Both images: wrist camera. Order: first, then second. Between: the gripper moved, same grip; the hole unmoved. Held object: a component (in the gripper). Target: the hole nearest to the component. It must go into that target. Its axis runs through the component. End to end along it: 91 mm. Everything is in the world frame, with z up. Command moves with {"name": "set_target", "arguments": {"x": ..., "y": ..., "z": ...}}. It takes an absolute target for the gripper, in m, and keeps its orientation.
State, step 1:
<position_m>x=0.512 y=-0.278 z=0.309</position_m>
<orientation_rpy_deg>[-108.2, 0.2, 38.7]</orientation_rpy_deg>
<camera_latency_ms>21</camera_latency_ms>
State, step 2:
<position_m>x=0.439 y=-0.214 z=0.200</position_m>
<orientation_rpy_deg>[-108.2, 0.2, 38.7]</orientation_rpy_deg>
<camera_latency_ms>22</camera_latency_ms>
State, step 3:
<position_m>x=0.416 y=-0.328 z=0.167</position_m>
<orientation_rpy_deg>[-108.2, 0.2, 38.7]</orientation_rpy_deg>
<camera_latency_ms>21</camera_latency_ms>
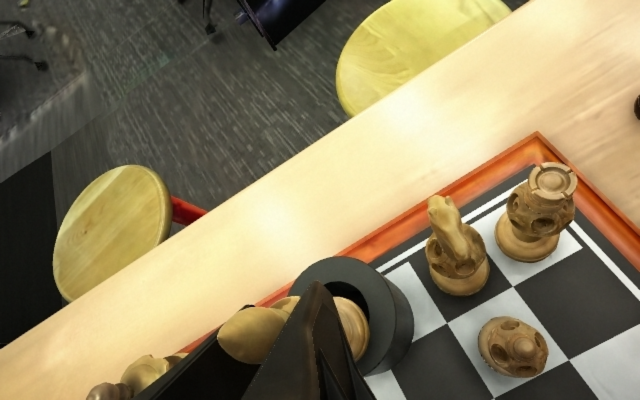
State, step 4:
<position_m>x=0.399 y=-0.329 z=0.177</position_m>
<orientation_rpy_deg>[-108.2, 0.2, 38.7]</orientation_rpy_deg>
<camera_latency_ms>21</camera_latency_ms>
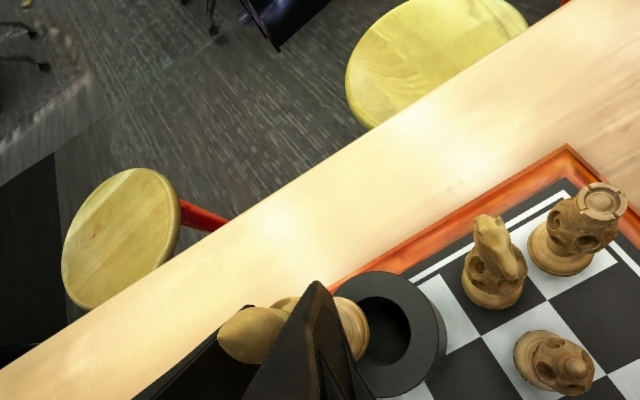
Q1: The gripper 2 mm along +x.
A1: {"name": "set_target", "arguments": {"x": 0.401, "y": -0.329, "z": 0.177}}
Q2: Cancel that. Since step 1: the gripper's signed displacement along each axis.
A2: x=-0.113 y=-0.051 z=-0.132
